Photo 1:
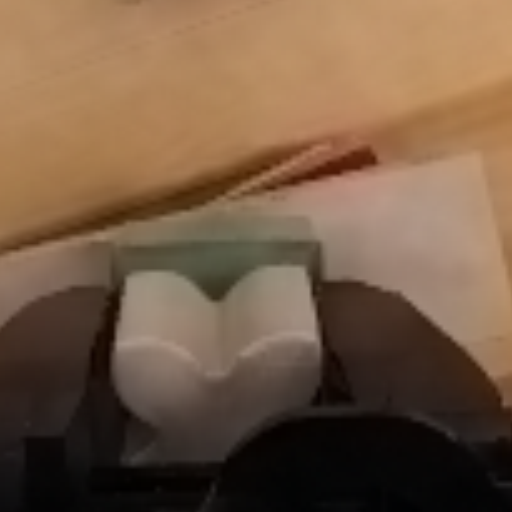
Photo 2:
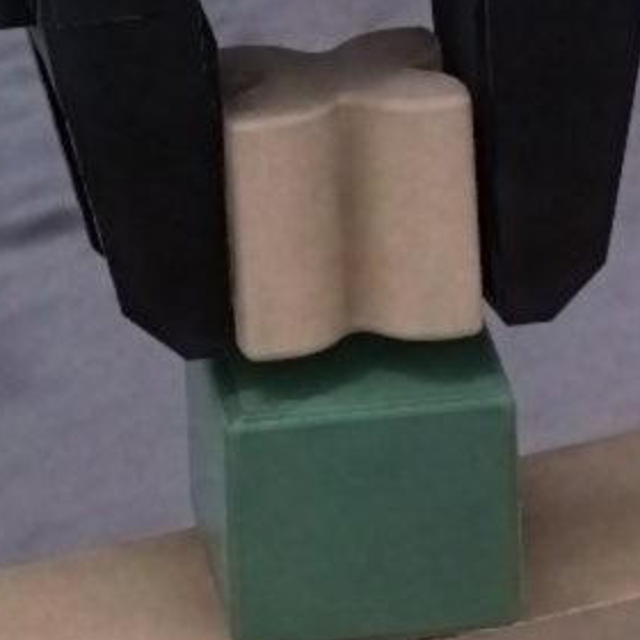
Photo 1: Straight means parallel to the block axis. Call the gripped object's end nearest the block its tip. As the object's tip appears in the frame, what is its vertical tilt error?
Tip tilted up

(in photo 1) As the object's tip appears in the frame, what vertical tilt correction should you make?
Tip tilted down

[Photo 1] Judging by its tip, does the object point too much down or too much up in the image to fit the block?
up
